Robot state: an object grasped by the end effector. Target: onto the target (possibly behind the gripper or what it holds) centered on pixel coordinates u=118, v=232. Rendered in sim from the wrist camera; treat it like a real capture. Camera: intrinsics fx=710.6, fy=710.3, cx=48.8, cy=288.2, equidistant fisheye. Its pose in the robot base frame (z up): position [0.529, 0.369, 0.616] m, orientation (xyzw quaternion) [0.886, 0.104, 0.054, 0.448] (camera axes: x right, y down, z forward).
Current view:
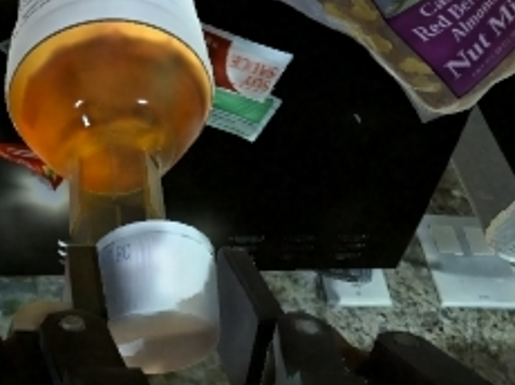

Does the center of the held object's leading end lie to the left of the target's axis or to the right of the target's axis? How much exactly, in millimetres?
Right, 8 mm
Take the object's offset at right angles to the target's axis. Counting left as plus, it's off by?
-8 mm
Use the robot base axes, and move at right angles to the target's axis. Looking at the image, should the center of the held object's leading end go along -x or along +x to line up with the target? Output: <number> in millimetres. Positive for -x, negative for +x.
6
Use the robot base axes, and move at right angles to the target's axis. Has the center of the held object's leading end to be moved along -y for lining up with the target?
Yes
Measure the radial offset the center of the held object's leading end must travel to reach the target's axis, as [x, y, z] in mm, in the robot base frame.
[-5.8, -6.9, 0.0]
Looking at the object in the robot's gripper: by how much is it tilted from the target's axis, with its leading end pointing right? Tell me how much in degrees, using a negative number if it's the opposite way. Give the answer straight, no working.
2.4
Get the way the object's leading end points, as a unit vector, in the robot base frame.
[0.03, 0.04, -1.00]
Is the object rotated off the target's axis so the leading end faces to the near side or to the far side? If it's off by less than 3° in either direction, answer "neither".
neither
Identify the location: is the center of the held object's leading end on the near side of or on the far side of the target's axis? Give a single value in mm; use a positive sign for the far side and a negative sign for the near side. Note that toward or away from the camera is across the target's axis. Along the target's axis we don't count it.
-4
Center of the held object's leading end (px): [152, 260]
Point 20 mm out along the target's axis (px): [123, 293]
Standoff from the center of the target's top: 14 mm
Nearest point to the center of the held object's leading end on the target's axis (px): [121, 273]
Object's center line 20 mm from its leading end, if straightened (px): [159, 328]
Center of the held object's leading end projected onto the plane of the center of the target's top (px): [147, 218]
